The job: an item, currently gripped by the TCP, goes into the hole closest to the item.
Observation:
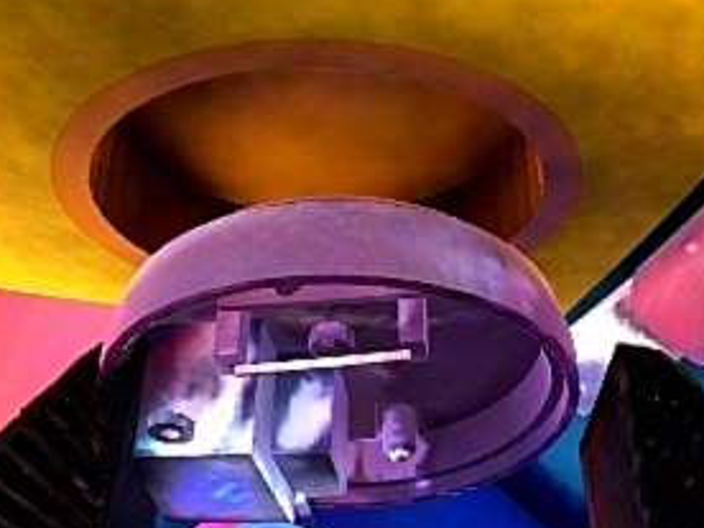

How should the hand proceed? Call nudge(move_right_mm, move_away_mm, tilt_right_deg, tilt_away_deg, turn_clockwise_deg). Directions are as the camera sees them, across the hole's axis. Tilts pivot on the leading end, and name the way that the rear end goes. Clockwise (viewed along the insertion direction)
nudge(-3.8, -7.2, 1, 11, 0)
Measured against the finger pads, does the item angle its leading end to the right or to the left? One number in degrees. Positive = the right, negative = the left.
-0.5
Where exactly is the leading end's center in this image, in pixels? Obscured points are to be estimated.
(340, 315)
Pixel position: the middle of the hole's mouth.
(315, 201)
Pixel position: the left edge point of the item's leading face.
(145, 308)
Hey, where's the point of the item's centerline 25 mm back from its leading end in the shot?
(336, 474)
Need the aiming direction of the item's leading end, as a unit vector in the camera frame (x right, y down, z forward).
[0.05, -0.67, 0.74]
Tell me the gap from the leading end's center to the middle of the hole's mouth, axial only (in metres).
0.0147 m
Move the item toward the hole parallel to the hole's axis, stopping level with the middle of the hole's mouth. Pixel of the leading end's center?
(341, 225)
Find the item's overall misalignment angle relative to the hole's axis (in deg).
11.1 degrees
